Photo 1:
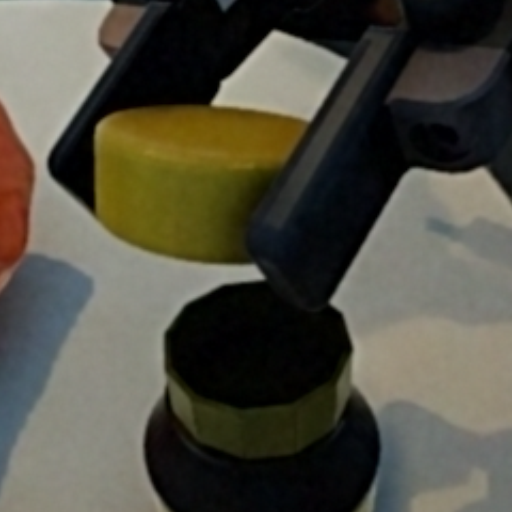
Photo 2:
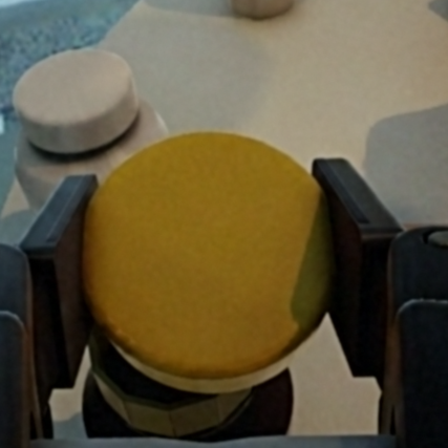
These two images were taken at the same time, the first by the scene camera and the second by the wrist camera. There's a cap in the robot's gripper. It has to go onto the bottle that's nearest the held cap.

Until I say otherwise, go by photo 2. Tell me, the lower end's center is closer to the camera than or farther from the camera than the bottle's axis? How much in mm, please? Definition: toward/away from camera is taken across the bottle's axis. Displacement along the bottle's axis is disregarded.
4.4 mm closer

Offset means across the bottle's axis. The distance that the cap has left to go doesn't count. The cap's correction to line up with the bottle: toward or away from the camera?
Away

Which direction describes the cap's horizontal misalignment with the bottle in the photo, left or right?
Right

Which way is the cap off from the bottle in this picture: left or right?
right

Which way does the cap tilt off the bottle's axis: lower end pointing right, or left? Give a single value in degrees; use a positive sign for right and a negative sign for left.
-0.3

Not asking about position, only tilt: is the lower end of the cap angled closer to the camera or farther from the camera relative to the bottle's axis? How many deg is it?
17.6° farther

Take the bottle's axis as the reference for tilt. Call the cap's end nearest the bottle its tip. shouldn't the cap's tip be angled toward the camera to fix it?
yes

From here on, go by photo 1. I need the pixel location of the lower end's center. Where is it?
[215, 221]

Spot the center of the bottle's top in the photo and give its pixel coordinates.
[254, 340]

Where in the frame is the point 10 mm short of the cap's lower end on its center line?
[219, 165]

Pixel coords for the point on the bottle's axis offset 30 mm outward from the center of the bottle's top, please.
[247, 206]

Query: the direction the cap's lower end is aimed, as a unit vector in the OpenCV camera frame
[-0.06, 0.88, 0.48]

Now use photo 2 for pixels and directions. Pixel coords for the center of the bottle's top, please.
[169, 328]

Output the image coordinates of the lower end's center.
[208, 275]

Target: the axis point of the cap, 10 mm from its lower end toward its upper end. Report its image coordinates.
[207, 255]

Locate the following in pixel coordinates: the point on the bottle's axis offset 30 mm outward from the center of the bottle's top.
[147, 237]

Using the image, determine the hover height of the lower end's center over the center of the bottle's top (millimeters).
21.6

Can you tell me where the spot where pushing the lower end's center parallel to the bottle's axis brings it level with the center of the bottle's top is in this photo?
[217, 337]

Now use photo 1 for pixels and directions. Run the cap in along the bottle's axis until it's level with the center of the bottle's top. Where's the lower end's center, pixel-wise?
[224, 311]
